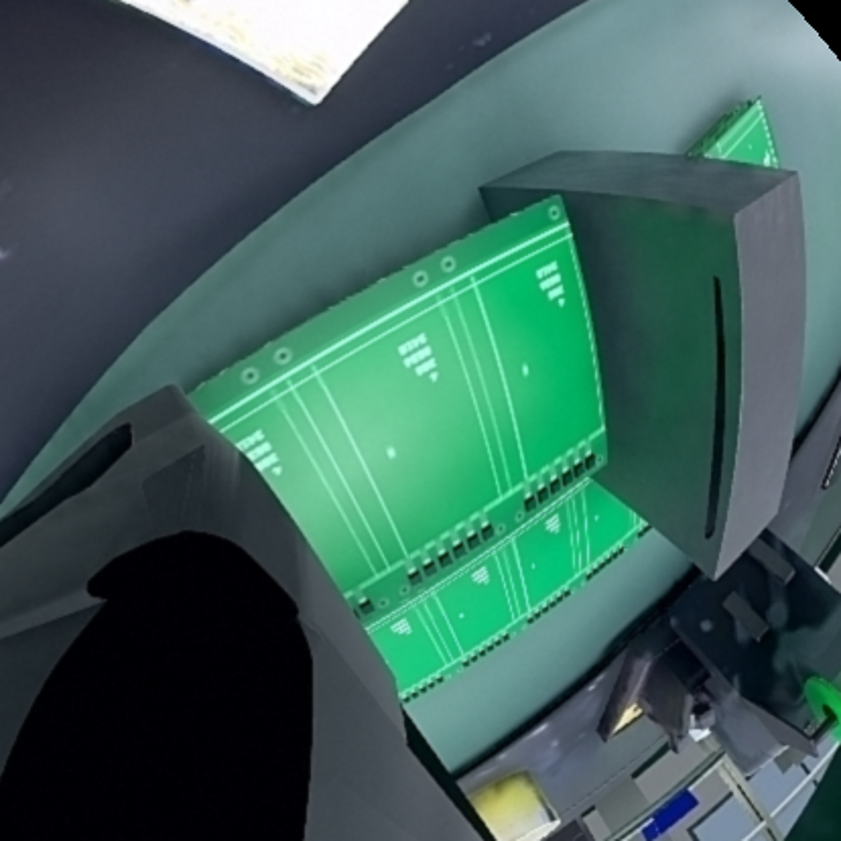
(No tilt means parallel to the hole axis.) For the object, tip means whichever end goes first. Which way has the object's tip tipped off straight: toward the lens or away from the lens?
Away from the lens, by 2°.
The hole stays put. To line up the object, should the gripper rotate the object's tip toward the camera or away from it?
Rotate the tip 2° toward the camera.
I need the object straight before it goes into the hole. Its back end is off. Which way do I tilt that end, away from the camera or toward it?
Away from the camera.
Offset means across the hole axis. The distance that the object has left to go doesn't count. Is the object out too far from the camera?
Yes
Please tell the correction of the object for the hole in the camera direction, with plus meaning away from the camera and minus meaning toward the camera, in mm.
-9.6 mm
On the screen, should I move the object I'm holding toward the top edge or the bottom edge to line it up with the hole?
bottom
